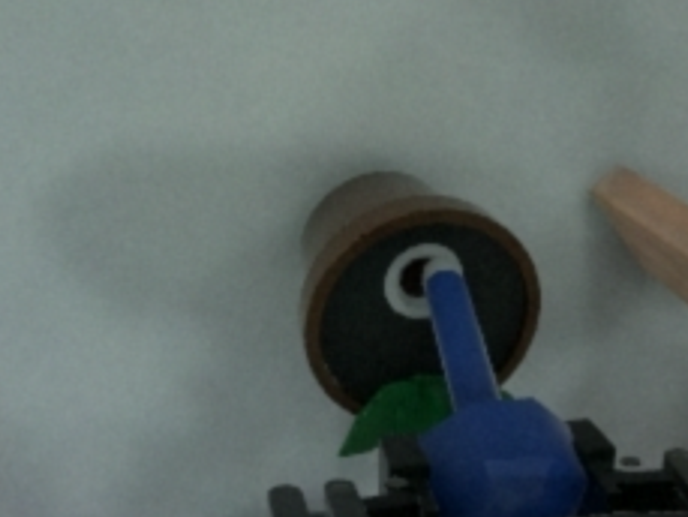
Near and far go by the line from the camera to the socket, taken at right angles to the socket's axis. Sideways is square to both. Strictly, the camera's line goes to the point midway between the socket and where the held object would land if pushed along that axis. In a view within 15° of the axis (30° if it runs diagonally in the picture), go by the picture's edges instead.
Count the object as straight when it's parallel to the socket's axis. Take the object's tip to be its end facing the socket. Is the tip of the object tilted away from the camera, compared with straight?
No

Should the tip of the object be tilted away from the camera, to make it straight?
Yes

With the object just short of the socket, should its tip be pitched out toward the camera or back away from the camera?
Back away from the camera

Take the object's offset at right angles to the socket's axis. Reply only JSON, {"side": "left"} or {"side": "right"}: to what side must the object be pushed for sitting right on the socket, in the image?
{"side": "left"}

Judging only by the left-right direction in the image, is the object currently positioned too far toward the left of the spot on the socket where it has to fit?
No

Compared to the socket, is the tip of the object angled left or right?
Right.

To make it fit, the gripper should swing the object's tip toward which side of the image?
Left

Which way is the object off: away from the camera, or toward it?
toward

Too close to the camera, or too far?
Too close.
